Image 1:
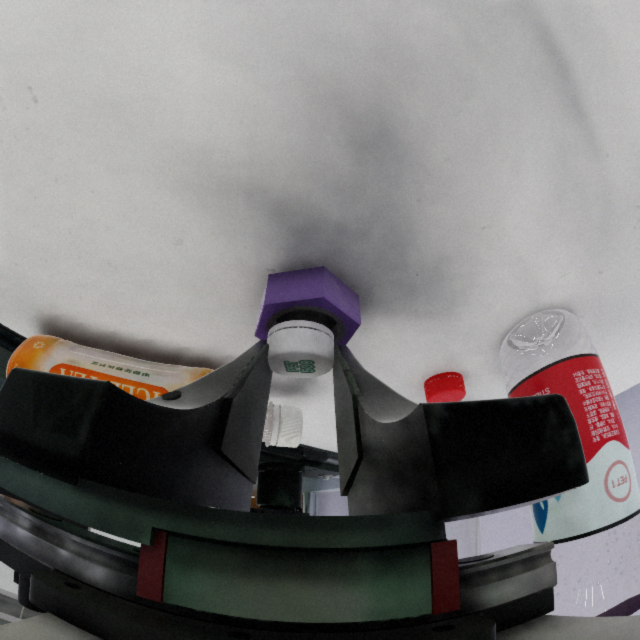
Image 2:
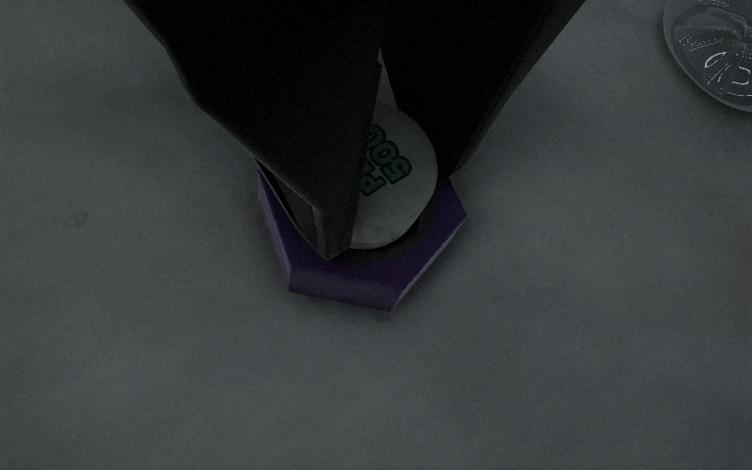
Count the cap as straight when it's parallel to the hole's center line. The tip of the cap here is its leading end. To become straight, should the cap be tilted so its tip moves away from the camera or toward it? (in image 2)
It should be tilted so its tip moves toward the camera.

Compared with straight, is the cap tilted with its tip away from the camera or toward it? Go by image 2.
It's tilted with its tip away from the camera.

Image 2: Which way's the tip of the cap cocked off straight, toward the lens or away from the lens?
Away

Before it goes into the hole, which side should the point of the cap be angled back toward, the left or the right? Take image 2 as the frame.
It should be angled back toward the right.

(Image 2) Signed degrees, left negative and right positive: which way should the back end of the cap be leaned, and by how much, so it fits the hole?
-5°

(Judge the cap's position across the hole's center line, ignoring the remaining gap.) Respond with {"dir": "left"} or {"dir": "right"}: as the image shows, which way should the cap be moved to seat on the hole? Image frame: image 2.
{"dir": "right"}

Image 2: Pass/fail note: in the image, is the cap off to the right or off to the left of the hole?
Off to the left

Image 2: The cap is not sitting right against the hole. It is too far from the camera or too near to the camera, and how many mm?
Too near to the camera, by 1 mm.

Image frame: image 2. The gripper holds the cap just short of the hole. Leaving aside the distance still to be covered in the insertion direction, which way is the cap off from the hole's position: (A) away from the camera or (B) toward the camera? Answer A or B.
B

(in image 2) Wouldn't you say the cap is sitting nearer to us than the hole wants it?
Yes
